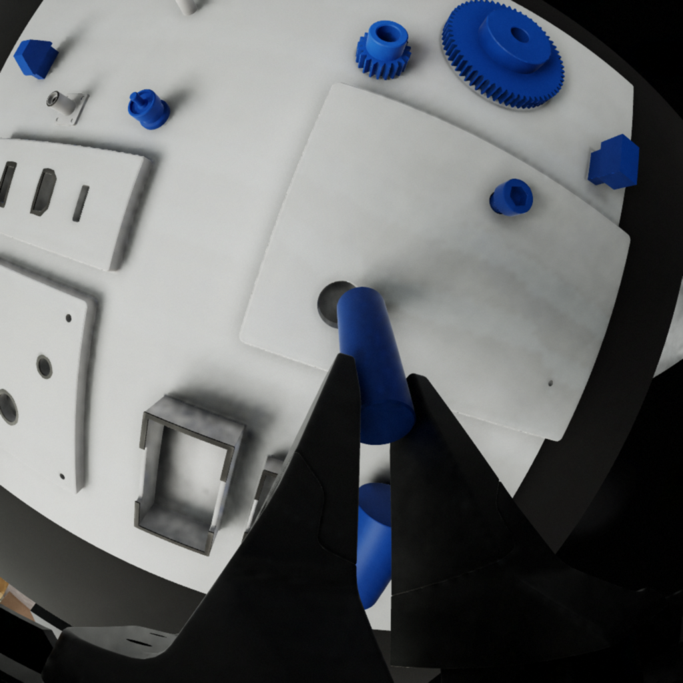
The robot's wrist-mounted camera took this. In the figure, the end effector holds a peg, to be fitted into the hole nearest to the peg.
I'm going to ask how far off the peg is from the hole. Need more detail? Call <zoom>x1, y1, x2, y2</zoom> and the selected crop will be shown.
<zoom>230, 190, 490, 450</zoom>
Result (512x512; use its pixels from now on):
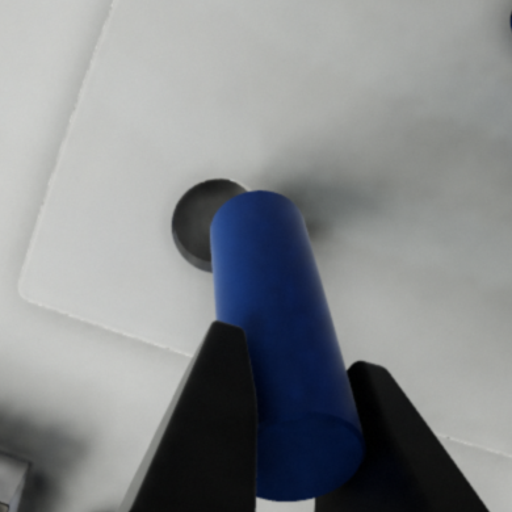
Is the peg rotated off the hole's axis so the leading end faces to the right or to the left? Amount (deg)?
0°
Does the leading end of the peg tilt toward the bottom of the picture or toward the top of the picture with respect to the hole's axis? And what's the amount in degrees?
Up, 27°
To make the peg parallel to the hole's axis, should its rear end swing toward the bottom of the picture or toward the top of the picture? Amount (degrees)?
Up, 27°
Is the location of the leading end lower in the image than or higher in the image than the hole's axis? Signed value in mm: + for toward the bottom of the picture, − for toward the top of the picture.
+0.3
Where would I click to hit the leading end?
(257, 230)
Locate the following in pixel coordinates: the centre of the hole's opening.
(219, 226)
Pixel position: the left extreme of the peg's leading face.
(209, 231)
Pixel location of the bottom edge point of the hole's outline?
(219, 273)
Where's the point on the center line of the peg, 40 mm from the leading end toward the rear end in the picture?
(287, 403)
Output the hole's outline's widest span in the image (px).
95 px
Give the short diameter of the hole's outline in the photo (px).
92 px
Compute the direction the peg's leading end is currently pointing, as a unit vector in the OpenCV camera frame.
[-0.05, -0.61, 0.79]
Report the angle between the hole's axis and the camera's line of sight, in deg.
5°
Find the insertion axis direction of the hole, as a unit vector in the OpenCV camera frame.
[-0.04, -0.19, 0.98]
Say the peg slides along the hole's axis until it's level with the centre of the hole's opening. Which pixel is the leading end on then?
(253, 227)
